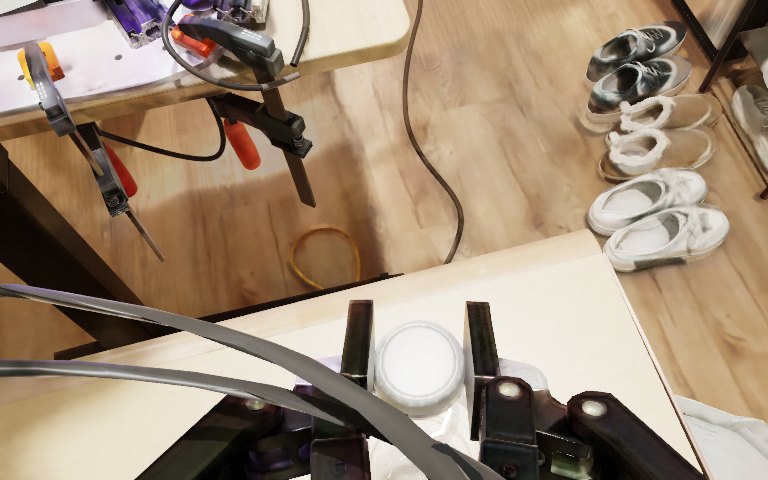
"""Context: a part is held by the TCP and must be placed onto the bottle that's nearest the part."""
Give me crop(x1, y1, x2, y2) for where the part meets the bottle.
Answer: crop(310, 270, 520, 480)
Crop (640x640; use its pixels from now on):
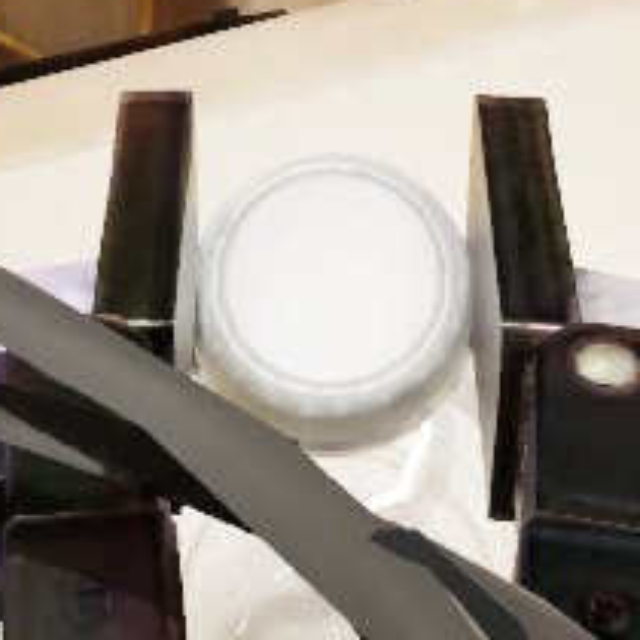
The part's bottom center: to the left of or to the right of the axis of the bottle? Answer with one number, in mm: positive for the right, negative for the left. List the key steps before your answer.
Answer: Bottom at [329, 309], bottle at [335, 424]
Gap along the axis ≈ 64.2 mm
Pushed straight on, it lands at [331, 456]
Its miss has a component of 4.7 px to the left
Scale that way ≈ 7.78 px/mm
Offset = 4.7 / 7.78 = 0.6 mm
Answer: -0.6
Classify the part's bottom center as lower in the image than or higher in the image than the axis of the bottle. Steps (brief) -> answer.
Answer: Bottom at [329, 309], bottle at [335, 424]
Gap along the axis ≈ 64.2 mm
Pushed straight on, it lands at [331, 456]
Its miss has a component of 31.1 px toward the bottom of the picture
Scale that way ≈ 7.82 px/mm
Offset = 31.1 / 7.82 = 4.0 mm
Answer: Lower
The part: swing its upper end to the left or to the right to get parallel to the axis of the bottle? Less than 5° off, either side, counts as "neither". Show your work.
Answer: Bottom at [329, 309]
10 mm back along its center line: [330, 281]
If it were straight, that would be at [328, 279]
The difference has a component of 1.6 px to the right
At about 10.42 px/mm, that's 1.6 / 10.42 = 0.2 mm
Its upper end leans asin(0.2 / 10) = 1° that way, so its bottom points to the left
Answer: neither
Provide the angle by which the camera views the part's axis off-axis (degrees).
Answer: 15°
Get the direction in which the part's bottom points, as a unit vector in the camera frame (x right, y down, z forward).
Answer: [0.03, 0.45, 0.89]
